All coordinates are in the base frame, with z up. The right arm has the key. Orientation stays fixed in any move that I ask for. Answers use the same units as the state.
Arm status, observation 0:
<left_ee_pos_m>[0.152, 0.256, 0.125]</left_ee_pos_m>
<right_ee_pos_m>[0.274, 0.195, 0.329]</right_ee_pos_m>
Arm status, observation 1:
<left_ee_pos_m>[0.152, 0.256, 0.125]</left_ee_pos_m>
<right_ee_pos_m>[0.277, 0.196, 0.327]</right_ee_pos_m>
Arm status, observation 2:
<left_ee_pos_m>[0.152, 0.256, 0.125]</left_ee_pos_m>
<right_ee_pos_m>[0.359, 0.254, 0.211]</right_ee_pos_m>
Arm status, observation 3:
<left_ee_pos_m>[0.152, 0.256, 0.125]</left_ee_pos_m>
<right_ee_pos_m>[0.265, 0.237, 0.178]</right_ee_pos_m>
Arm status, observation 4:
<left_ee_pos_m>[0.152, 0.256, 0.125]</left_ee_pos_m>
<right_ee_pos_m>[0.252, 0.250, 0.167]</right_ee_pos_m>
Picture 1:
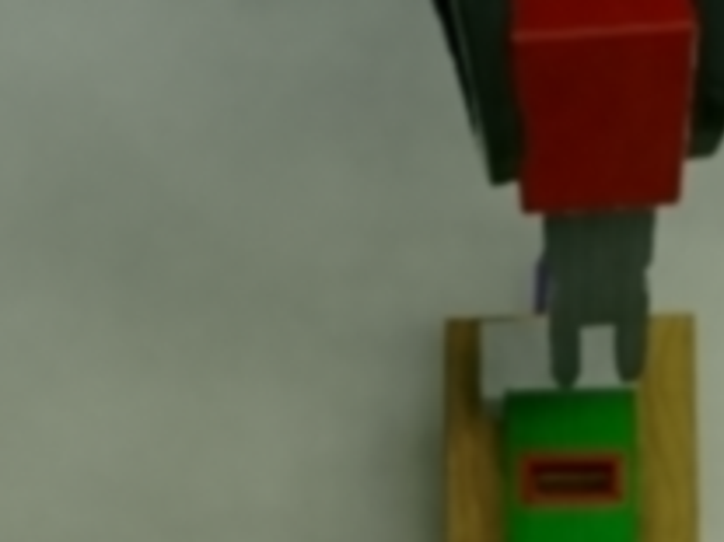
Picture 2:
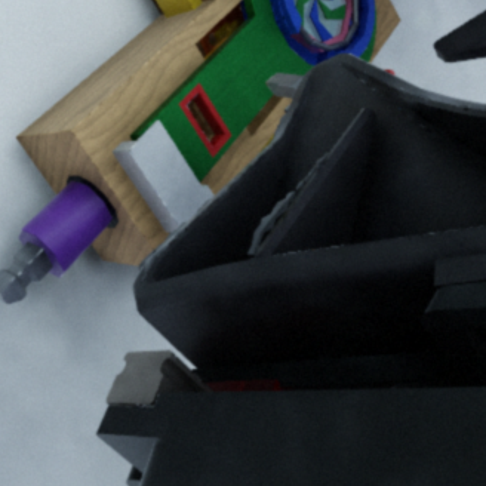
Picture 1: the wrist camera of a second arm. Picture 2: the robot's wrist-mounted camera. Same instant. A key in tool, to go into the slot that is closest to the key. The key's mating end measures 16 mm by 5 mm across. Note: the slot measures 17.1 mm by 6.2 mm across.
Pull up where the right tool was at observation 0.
[0.274, 0.195, 0.329]
